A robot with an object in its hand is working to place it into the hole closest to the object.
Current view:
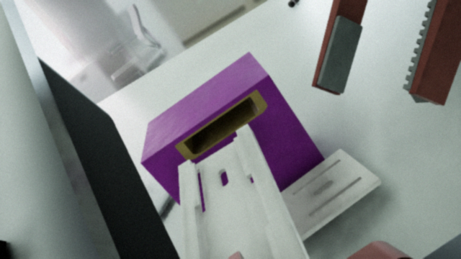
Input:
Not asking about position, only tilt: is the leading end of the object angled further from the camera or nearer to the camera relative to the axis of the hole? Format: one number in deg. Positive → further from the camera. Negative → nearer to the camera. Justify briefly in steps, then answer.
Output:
Leading end at [215, 149]
50 mm back along its center line: [230, 213]
If it were straight, that would be at [227, 206]
The difference has a component of 7.4 px further from the camera
At about 2.21 px/mm, that's 7.4 / 2.21 = 3.3 mm
Its back end leans asin(3.3 / 50) = 4° that way, so its leading end points nearer to the camera
Final answer: -4
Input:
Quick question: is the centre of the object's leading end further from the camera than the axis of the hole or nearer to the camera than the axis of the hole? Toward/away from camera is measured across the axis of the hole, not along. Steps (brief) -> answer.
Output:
Leading end at [215, 149], hole at [221, 127]
Gap along the axis ≈ 22.0 mm
Pushed straight in, it lands at [212, 132]
Its miss has a component of 2.6 px further from the camera
Scale that way ≈ 1.68 px/mm
Offset = 2.6 / 1.68 = 1.5 mm
Final answer: Further
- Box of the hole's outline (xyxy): [184, 98, 258, 153]
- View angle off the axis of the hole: 23°
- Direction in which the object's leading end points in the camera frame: [-0.15, -0.44, 0.89]
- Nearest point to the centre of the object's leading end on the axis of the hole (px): [226, 144]
